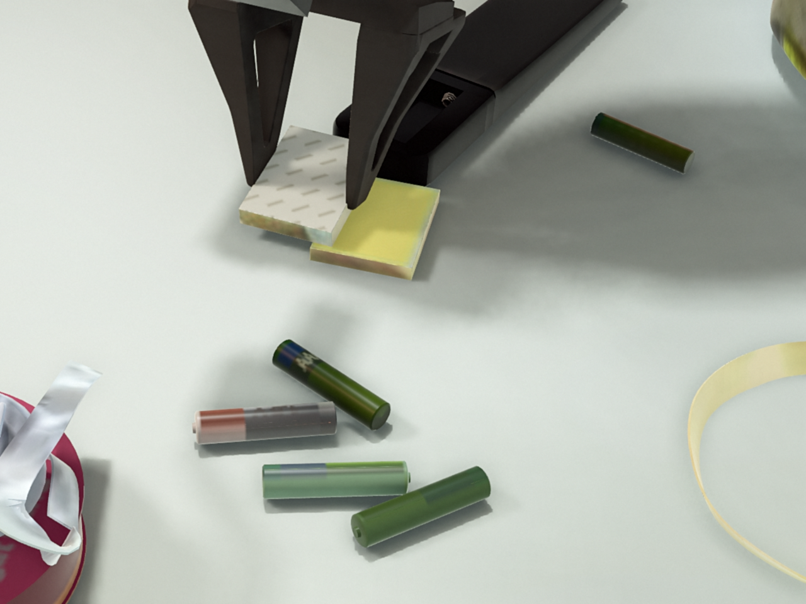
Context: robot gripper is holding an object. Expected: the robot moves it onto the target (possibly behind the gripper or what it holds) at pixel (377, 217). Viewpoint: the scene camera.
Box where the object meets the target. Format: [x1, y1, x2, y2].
[140, 0, 570, 430]
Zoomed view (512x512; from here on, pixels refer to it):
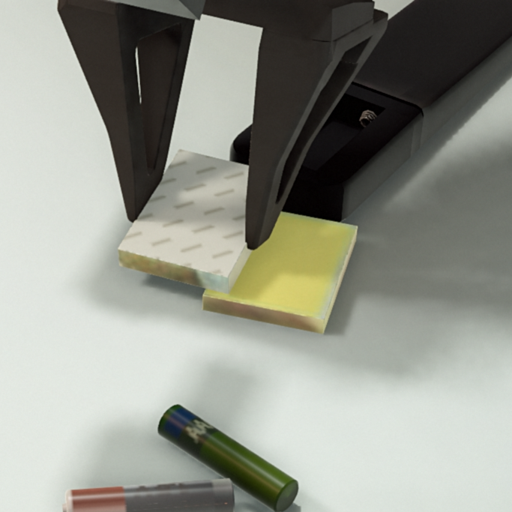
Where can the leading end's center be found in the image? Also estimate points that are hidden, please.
(203, 228)
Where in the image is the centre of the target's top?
(282, 259)
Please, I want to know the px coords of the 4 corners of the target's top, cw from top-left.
(243, 204), (357, 226), (325, 317), (203, 293)
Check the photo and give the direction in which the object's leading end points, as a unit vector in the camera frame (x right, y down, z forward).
[-0.02, 0.68, 0.74]
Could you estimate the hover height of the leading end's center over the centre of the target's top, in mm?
4
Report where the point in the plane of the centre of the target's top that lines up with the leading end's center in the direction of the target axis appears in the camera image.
(203, 237)
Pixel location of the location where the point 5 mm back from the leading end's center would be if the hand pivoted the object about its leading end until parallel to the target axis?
(203, 215)
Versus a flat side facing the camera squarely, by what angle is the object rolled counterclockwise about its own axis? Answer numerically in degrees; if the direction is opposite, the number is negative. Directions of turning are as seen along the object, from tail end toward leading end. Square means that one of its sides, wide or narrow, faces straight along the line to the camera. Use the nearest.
-23
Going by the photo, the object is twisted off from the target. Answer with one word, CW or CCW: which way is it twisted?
CW
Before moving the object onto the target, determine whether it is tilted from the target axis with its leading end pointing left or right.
right
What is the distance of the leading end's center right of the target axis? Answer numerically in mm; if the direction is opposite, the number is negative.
-25
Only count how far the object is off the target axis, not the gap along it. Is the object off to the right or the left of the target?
It's off to the left.
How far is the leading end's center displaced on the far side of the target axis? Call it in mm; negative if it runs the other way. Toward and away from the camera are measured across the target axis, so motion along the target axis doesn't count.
9
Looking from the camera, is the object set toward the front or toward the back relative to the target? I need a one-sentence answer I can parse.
It is set toward the back.
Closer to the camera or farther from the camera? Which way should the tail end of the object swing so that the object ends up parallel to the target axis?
farther
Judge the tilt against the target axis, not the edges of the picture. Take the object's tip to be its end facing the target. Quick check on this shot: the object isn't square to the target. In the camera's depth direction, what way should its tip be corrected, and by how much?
Toward the camera, 7°
